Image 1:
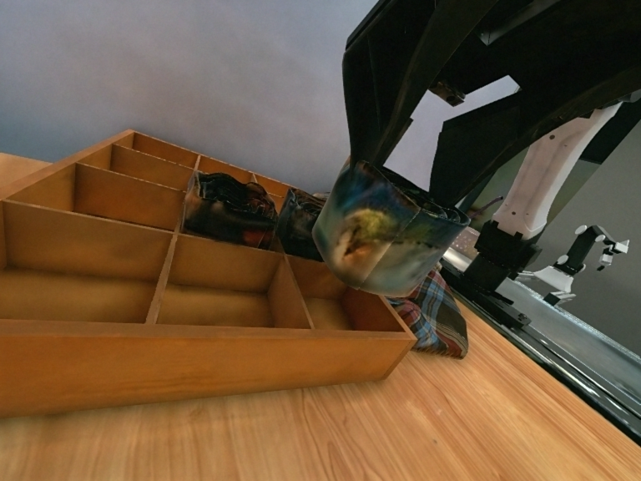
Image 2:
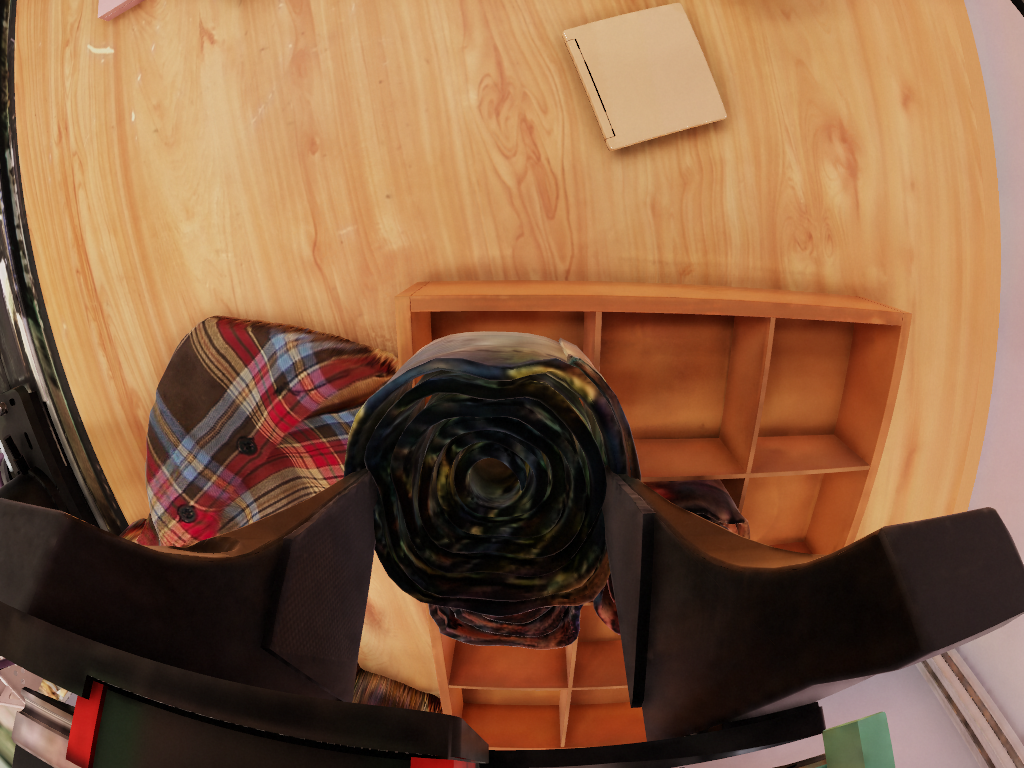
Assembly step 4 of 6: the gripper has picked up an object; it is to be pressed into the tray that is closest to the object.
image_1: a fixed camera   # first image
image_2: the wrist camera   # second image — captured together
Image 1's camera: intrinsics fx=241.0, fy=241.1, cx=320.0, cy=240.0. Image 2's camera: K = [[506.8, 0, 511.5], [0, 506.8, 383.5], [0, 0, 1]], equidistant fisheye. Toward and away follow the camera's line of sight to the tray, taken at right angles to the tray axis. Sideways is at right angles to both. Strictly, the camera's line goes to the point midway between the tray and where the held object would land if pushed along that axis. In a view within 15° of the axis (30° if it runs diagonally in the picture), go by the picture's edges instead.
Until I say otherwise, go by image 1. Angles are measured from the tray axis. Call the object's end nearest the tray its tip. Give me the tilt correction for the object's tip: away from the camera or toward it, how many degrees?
Toward the camera, 4°

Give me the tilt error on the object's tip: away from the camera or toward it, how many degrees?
Away from the camera, 4°

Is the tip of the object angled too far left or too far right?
Too far left

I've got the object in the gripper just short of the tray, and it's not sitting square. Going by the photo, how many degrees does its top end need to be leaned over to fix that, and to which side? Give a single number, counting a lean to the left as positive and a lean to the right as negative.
3°
